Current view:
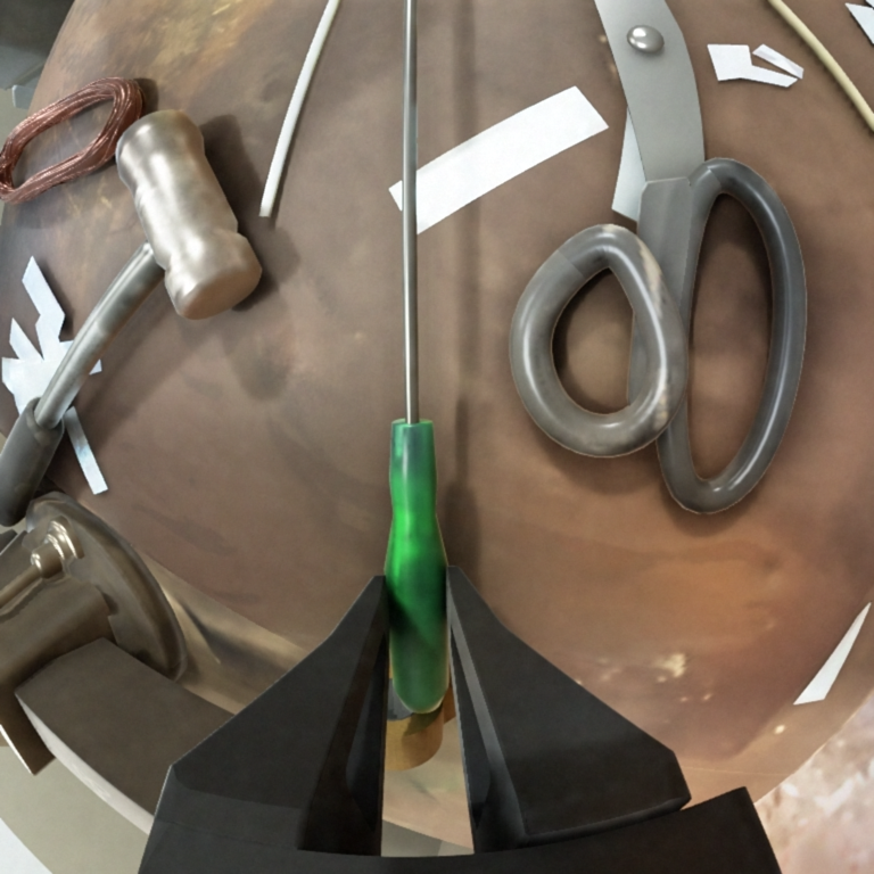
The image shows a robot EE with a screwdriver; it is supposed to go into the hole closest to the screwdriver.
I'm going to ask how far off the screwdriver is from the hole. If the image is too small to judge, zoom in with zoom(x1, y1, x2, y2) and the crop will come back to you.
zoom(330, 540, 540, 750)
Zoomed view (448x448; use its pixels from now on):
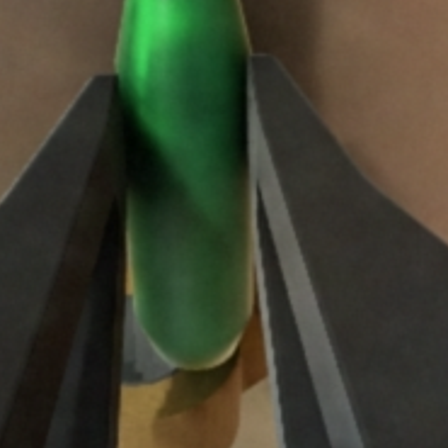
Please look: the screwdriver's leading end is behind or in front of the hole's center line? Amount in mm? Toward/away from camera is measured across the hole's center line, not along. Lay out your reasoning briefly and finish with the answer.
Leading end at (195, 343), hole at (132, 338)
Gap along the axis ≈ 1.3 mm
Pushed straight in, it lands at (195, 348)
Its miss has a component of 11.6 px toward the viewer
Scale that way ≈ 4.74 px/mm
Offset = 11.6 / 4.74 = 2.4 mm
Final answer: In front, 2.4 mm
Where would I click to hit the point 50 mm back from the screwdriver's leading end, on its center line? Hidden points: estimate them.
(184, 74)
